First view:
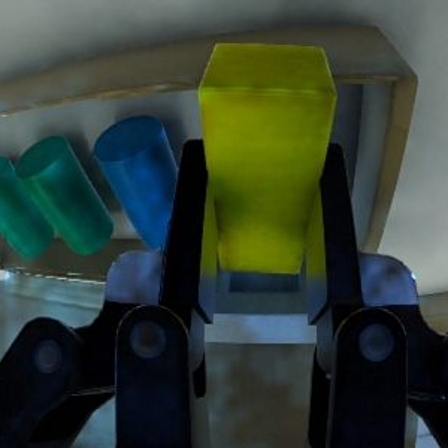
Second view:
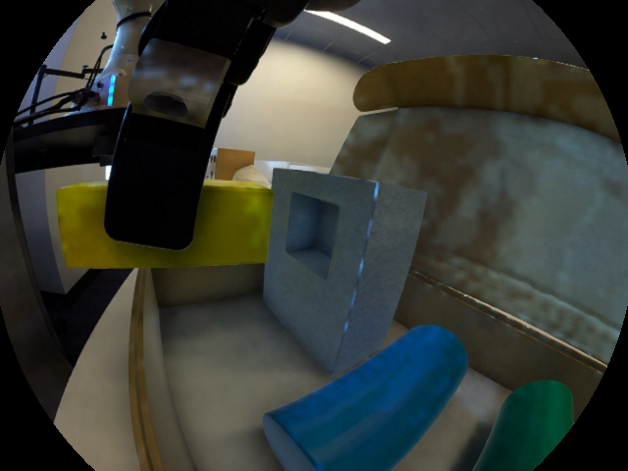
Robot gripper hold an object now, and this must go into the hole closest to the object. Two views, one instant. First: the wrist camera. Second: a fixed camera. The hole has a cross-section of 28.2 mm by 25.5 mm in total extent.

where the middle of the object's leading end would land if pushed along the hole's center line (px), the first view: [265, 273]
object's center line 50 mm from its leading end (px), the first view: [267, 107]

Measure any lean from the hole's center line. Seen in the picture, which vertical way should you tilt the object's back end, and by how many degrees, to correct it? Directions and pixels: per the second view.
Down, 2°

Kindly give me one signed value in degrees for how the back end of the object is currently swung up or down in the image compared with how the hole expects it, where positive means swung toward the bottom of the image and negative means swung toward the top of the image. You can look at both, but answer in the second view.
-2°
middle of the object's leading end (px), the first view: [261, 244]
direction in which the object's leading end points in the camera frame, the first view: [-0.01, 0.67, 0.74]

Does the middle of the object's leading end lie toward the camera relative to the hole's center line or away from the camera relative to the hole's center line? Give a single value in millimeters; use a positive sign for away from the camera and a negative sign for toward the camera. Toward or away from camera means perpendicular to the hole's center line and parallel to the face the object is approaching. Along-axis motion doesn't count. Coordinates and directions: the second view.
+0.2

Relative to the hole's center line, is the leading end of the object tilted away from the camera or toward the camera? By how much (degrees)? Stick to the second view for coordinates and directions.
toward, 6°

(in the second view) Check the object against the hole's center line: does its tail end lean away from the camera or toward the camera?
away
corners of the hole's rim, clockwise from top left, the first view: [226, 233], [298, 232], [300, 291], [219, 291]
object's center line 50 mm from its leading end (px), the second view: [102, 218]
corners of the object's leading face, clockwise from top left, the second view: [253, 181], [275, 189], [268, 264], [248, 237]
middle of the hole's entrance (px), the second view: [307, 232]
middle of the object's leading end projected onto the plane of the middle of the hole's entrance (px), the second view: [306, 217]
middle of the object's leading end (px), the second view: [259, 218]
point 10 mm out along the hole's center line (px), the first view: [258, 246]
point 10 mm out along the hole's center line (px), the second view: [283, 233]
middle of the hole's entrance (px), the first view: [261, 261]
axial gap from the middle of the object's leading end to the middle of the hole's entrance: 18.2 mm
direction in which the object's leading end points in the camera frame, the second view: [0.86, -0.01, 0.51]

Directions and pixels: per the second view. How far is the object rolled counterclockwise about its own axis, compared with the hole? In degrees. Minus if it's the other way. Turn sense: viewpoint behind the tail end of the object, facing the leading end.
0

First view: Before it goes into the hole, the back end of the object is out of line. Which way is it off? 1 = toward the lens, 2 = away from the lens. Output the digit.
1

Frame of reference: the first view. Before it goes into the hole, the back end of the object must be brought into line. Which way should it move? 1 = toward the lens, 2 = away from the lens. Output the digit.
2
